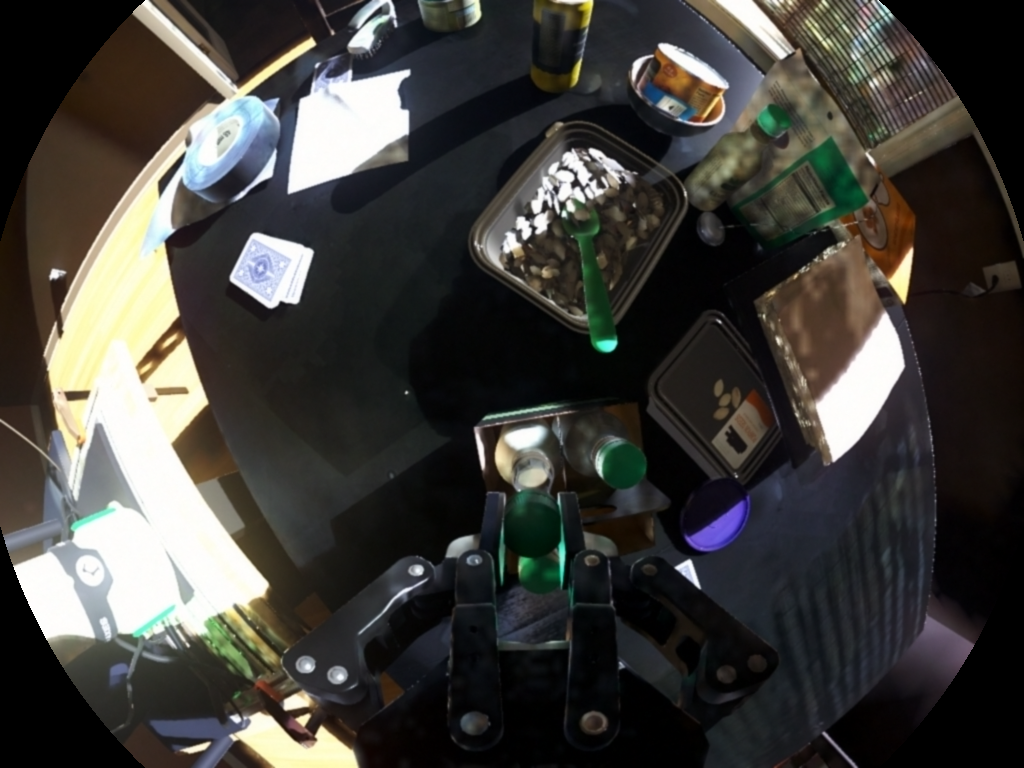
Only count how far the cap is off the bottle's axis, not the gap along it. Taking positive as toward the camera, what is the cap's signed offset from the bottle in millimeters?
-3.4 mm
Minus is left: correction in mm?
3.1 mm
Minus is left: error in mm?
-3.1 mm
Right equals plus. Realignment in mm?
3.1 mm
